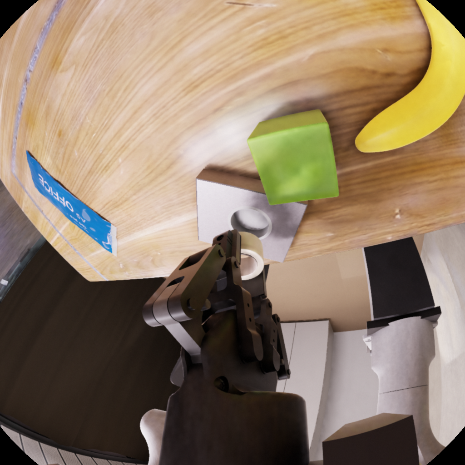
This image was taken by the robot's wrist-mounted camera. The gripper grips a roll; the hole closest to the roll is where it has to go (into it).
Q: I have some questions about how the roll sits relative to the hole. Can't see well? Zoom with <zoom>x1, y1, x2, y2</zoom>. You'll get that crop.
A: <zoom>180, 170, 290, 280</zoom>
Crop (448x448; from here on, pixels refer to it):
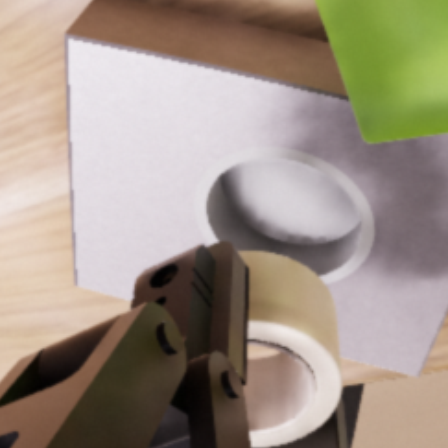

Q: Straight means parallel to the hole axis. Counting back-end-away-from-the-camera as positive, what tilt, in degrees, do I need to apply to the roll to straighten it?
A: 10 degrees

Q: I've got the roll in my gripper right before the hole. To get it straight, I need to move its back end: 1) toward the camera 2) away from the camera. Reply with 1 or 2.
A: 2

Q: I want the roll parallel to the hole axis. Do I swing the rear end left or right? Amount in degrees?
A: 11° left

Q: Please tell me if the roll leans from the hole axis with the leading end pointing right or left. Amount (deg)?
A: 11° left
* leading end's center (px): (250, 317)
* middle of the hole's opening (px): (282, 221)
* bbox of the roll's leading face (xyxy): [164, 249, 336, 377]
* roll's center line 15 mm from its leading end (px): (249, 363)
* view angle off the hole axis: 43°
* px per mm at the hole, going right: 3.9
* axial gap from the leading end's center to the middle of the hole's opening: 33 mm
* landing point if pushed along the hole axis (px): (281, 223)
